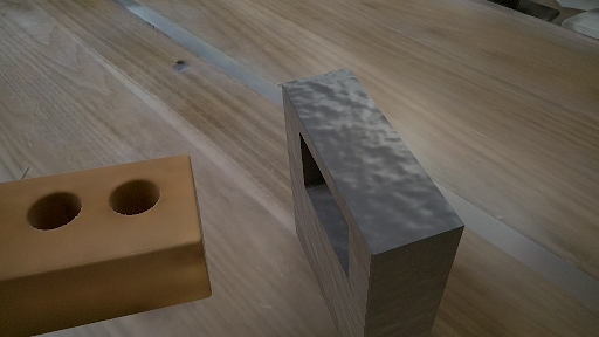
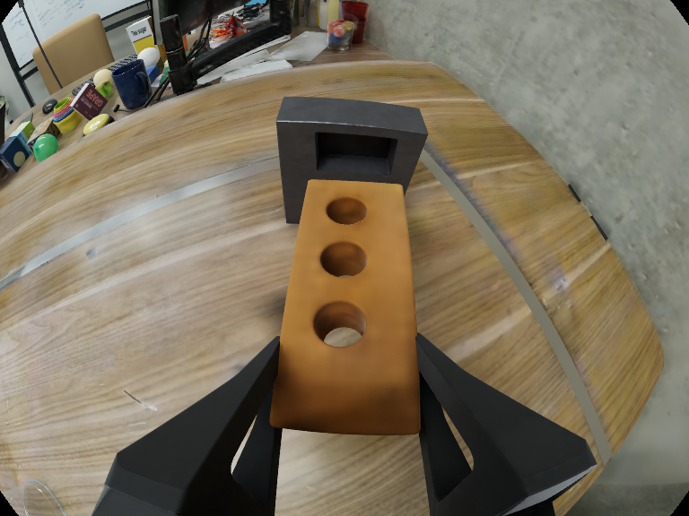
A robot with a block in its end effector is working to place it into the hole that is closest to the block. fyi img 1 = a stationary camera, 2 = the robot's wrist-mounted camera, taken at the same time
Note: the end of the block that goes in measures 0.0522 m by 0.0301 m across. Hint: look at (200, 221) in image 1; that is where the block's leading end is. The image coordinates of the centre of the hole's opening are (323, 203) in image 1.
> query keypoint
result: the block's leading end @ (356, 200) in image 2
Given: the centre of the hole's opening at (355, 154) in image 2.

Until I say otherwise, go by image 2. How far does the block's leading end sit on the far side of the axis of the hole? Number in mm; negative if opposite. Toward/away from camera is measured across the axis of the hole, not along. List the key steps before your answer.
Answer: Image 2: leading end at (356, 200), hole at (355, 154)
Image 1: leading end at (200, 221), hole at (323, 203)
Let g be the gap along the axis, d the offset away from image 2's camera, and s the offset to the right in image 2
s ≈ -0.8 mm
In image 2 it looks 25.9 mm out along the axis: 0.65 g + 0.76 d = 25.9
In image 1 it looks 48.3 mm out along the axis: 0.98 g + 0.15 d - 0.16 s = 48.3
Solving: g = 50.6 mm, d = -9.2 mm
=> -9.2
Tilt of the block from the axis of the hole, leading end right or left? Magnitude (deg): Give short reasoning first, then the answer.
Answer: Leading end at (356, 200)
50 mm back along its center line: (352, 277)
If it were straight, that would be at (358, 282)
The difference has a component of 5.9 px left
At about 2.15 px/mm, that's 5.9 / 2.15 = 2.7 mm
Its back end leans asin(2.7 / 50) = 3° that way, so its leading end points right
=> Right, 3°
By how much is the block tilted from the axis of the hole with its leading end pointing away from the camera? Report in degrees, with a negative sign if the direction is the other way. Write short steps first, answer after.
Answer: If it were straight, the block would be seen about 49° from end-on
It's seen about 44° from end-on
Its back end leans 49 - 44 = 5° closer to the camera, so its leading end points farther from the camera
=> 5
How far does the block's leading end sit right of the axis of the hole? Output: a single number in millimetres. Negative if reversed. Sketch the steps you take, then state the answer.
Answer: Leading end at (356, 200), hole at (355, 154)
Gap along the axis ≈ 50.7 mm
Pushed straight in, it lands at (353, 144)
Its miss has a component of 1.1 px left
Scale that way ≈ 1.45 px/mm
Offset = 1.1 / 1.45 = 0.8 mm
=> -0.8
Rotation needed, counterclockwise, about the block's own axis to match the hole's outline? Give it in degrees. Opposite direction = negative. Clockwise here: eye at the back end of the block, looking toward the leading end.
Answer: -5
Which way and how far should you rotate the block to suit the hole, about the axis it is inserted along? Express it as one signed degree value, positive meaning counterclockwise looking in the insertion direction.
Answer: -5°
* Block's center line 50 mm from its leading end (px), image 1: (65, 246)
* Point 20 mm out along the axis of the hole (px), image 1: (278, 217)
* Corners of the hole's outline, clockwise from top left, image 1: (299, 130), (350, 229), (348, 281), (303, 184)
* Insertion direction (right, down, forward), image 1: [0.95, -0.27, 0.19]
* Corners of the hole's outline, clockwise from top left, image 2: (315, 131), (401, 139), (390, 175), (314, 170)
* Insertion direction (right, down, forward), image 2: [0.00, -0.87, 0.49]
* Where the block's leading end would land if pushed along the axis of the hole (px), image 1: (321, 186)
